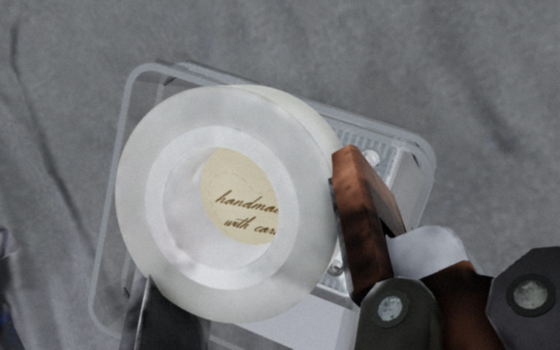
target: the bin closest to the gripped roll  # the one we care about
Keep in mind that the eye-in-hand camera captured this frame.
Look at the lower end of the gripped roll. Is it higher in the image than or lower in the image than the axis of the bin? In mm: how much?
27 mm higher
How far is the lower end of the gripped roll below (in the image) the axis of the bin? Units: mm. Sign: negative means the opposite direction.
-27
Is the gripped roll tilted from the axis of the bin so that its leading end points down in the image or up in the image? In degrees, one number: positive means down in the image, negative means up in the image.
2.0
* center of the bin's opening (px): (237, 250)
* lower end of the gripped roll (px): (250, 192)
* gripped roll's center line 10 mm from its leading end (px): (234, 200)
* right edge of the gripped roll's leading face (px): (355, 200)
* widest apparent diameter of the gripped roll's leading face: 212 px
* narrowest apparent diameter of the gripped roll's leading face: 193 px
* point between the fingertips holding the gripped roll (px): (260, 224)
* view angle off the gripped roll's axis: 24.4°
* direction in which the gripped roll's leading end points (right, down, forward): [0.31, -0.17, 0.94]
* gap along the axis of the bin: 28 mm
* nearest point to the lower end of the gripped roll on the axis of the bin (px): (198, 285)
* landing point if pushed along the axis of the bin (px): (282, 170)
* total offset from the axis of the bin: 31 mm
